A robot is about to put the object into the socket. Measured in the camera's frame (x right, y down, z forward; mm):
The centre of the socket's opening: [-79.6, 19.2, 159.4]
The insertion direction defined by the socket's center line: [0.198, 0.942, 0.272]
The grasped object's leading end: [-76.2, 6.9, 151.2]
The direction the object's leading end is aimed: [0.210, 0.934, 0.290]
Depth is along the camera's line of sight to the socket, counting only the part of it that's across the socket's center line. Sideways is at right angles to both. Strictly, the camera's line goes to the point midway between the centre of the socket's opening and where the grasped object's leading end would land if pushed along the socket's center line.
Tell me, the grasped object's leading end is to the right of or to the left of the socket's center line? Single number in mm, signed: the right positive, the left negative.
3
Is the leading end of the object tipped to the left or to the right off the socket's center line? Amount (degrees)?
right, 1 degree
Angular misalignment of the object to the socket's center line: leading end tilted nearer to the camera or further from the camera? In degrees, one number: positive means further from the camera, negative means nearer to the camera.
1
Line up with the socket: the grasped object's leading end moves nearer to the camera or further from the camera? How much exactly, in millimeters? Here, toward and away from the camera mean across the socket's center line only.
further, 7 mm
